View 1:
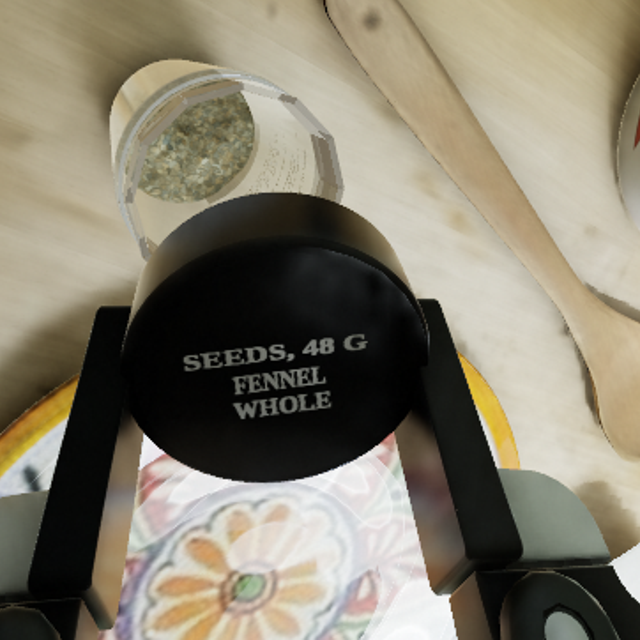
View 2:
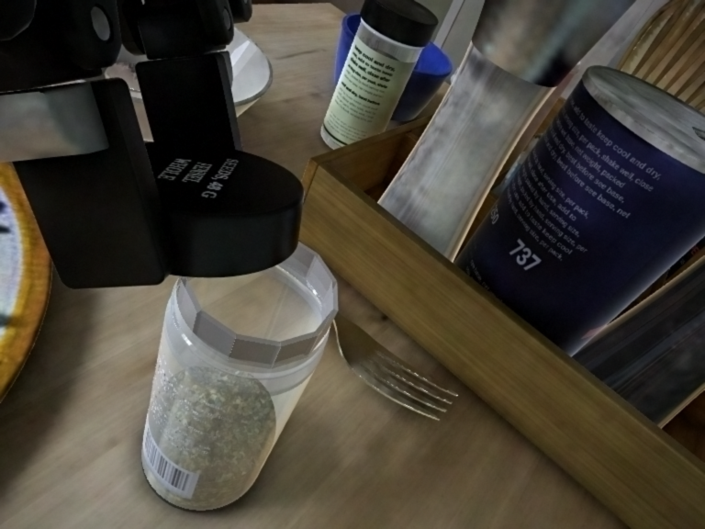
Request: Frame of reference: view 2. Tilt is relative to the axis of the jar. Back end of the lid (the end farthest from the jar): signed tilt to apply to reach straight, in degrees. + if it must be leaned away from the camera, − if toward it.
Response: -15°
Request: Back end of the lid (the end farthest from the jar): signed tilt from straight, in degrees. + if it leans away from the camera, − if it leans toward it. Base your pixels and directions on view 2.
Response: 15°
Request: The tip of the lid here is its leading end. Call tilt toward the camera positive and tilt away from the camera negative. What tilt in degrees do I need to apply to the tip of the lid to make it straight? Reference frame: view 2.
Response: -15°
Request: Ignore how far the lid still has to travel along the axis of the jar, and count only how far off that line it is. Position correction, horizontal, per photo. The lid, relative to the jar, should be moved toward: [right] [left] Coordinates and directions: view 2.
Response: Right
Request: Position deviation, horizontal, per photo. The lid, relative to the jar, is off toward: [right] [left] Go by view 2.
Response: Left
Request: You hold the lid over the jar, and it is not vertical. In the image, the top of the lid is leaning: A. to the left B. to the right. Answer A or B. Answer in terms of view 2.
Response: A
